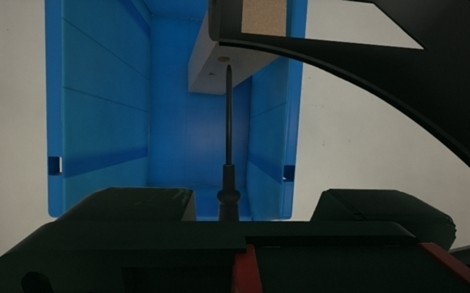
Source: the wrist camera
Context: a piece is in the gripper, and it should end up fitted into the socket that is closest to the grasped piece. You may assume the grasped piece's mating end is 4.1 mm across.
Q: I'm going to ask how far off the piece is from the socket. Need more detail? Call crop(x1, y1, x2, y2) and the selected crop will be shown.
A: crop(180, 10, 280, 110)
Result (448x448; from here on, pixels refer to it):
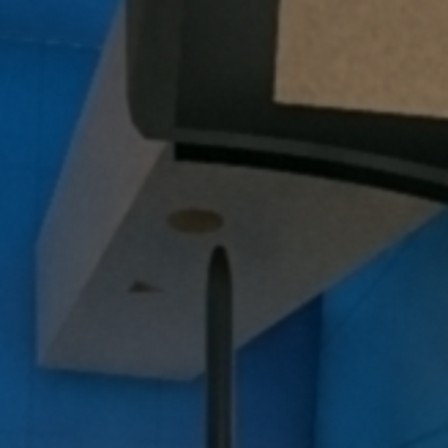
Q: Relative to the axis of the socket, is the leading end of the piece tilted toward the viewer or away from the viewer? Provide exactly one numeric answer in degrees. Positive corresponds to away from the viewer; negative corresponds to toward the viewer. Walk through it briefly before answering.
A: Leading end at (219, 245)
20 mm back along its center line: (219, 389)
If it were straight, that would be at (218, 388)
The difference has a component of 0.4 px away from the viewer
At about 1.51 px/mm, that's 0.4 / 1.51 = 0.3 mm
Its rear end leans asin(0.3 / 20) = 1° that way, so its leading end points toward the viewer
Answer: -1
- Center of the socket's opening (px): (195, 221)
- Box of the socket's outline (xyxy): [166, 208, 224, 233]
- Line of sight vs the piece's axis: 69°
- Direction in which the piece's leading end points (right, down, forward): [0.00, -1.00, -0.08]
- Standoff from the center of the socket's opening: 3.9 mm
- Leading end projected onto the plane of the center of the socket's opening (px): (219, 217)
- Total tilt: 1°
